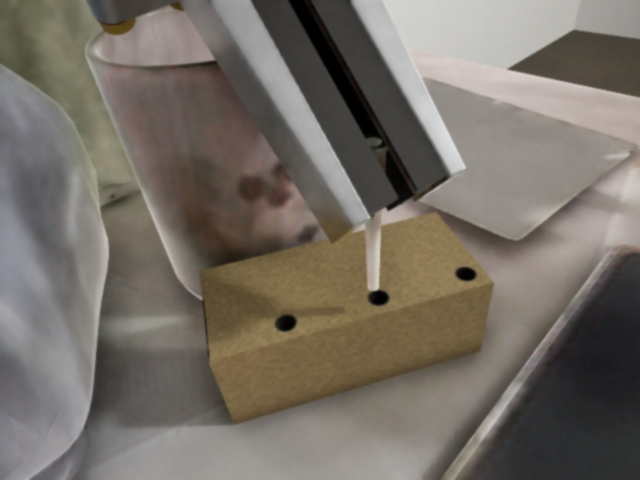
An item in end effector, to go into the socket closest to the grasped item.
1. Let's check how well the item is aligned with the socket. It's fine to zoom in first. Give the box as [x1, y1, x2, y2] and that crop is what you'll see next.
[300, 200, 450, 350]
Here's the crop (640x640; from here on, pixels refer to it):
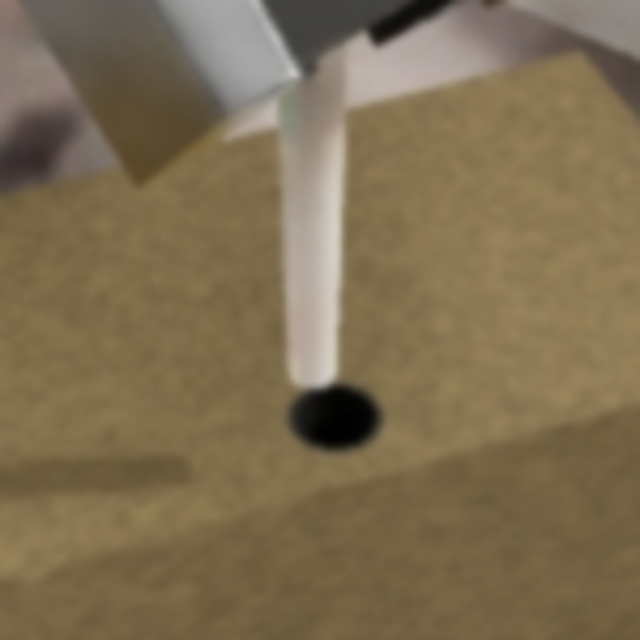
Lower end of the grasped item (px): (312, 371)
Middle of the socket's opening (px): (335, 417)
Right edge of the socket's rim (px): (376, 416)
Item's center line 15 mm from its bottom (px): (309, 212)
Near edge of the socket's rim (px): (336, 447)
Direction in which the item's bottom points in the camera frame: [0.09, 0.74, 0.66]
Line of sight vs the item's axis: 42°
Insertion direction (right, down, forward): [0.10, 0.77, 0.64]

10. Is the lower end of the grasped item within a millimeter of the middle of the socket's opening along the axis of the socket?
No
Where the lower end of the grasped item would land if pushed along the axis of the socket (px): (315, 463)

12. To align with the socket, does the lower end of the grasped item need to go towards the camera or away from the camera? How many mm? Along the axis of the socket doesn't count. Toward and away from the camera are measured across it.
Away, 4.4 mm

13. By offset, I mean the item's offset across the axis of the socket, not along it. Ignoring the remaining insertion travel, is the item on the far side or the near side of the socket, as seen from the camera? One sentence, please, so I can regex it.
It is on the near side.

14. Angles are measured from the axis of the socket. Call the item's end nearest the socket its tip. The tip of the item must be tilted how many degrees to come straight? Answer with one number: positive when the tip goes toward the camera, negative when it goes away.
+2°

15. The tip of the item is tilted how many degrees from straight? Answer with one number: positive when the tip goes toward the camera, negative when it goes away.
-2°

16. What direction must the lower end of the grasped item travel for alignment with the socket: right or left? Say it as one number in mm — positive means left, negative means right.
-1.5

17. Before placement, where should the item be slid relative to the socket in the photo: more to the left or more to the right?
It should be slid more to the right.
